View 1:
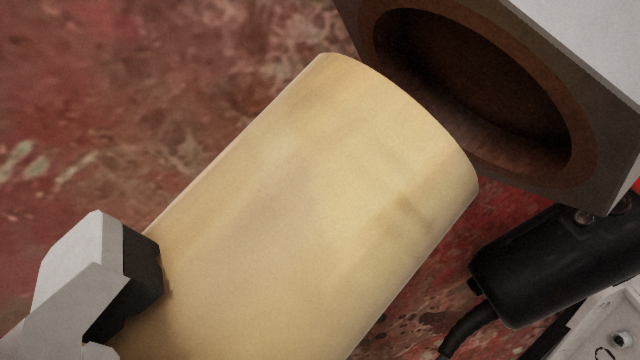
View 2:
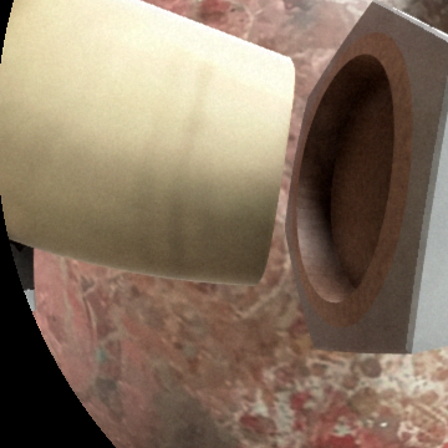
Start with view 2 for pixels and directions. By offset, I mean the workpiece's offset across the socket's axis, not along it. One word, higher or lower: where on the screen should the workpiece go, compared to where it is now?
higher

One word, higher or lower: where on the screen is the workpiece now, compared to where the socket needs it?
lower

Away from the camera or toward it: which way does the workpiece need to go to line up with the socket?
toward

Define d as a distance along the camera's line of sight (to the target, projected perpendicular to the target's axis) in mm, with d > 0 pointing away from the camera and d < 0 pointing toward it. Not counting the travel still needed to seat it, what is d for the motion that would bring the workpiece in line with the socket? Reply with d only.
-11.1
